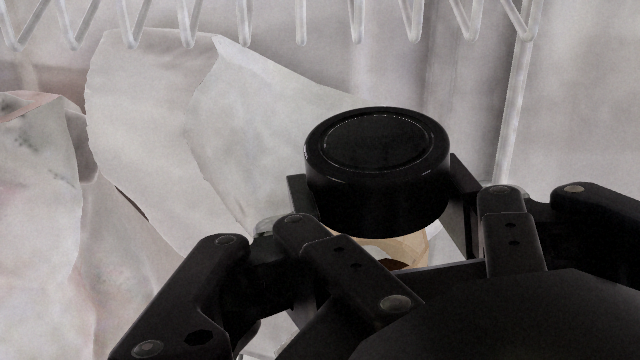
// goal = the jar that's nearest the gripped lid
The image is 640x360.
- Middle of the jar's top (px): (373, 238)
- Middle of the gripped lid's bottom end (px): (378, 195)
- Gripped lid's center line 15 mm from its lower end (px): (376, 155)
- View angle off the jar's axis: 48 degrees
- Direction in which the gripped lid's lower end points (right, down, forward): [0.08, 0.82, 0.56]
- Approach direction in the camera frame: [0.01, 0.80, 0.61]
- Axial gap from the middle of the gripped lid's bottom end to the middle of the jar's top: 25 mm
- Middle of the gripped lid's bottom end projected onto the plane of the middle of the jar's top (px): (375, 252)
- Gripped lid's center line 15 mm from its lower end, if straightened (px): (380, 156)
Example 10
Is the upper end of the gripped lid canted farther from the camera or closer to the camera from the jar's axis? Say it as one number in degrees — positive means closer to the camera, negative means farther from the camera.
-3
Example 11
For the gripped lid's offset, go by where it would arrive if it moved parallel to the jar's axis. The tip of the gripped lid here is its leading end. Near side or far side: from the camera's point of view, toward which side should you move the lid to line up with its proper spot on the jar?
Far side
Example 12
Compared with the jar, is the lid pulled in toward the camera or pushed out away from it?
Pulled in
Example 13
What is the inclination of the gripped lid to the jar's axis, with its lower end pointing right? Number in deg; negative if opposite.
4
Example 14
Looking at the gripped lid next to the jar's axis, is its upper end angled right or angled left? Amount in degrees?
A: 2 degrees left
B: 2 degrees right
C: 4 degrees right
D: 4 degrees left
D
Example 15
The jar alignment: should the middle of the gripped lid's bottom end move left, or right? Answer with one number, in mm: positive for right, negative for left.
-1
